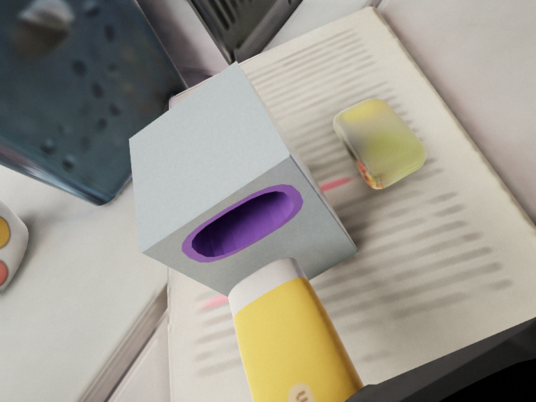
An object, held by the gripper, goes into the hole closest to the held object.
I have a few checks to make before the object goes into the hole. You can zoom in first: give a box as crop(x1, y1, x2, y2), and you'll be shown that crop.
crop(80, 82, 400, 402)
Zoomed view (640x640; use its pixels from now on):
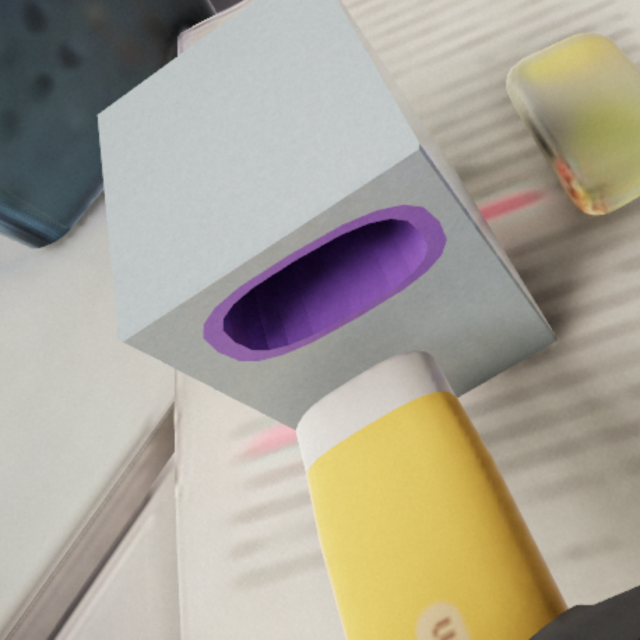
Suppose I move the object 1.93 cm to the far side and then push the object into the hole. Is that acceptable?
No. That move goes the wrong way. Swing the object's tail end 4.3 degrees to the far side, pivoting on its leading end. Move the object 1.93 cm to the near side. Then push it straight in.
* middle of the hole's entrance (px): (326, 288)
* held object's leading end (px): (364, 391)
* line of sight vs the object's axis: 56.6 degrees
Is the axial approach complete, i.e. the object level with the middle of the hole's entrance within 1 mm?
no
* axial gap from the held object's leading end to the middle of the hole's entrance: 0.76 cm
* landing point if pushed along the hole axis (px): (351, 353)
